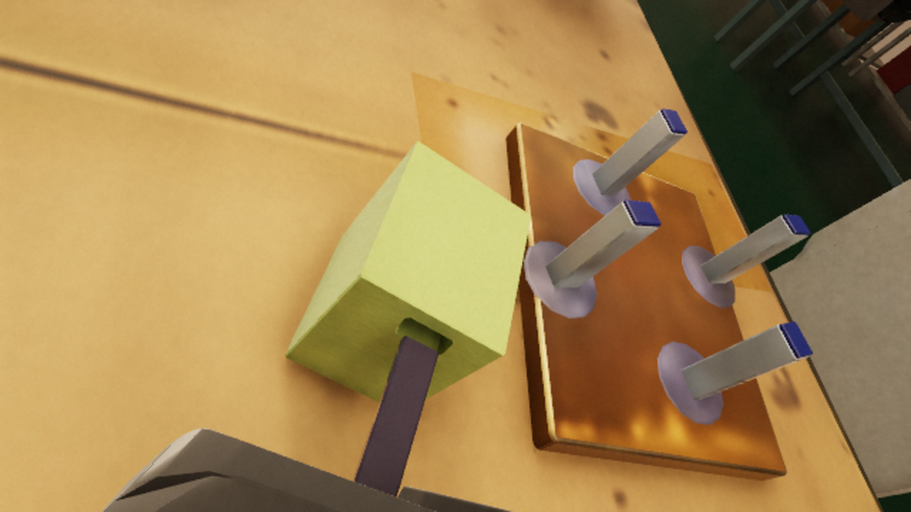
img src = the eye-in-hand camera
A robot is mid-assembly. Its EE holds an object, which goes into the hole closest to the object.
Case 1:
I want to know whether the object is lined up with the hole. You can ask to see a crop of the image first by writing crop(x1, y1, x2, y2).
crop(320, 252, 580, 512)
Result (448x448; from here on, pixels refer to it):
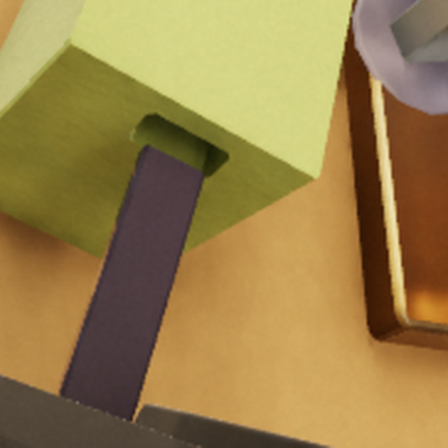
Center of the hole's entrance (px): (178, 146)
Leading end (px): (172, 161)
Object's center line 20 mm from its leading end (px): (125, 305)
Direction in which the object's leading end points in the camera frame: [0.24, -0.76, 0.60]
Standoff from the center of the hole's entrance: 4 mm
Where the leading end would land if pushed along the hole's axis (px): (180, 137)
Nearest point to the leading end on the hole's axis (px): (171, 170)
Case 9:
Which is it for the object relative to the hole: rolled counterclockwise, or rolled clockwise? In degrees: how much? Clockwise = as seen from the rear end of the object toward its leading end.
3° counterclockwise
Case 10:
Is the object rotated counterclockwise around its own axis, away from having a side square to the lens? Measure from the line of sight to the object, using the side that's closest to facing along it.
No
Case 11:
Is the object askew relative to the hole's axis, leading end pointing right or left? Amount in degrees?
1° right
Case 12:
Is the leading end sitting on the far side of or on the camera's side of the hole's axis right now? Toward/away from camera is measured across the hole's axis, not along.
Camera's side
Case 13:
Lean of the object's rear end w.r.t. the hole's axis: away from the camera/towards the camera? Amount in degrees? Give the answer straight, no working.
3° away
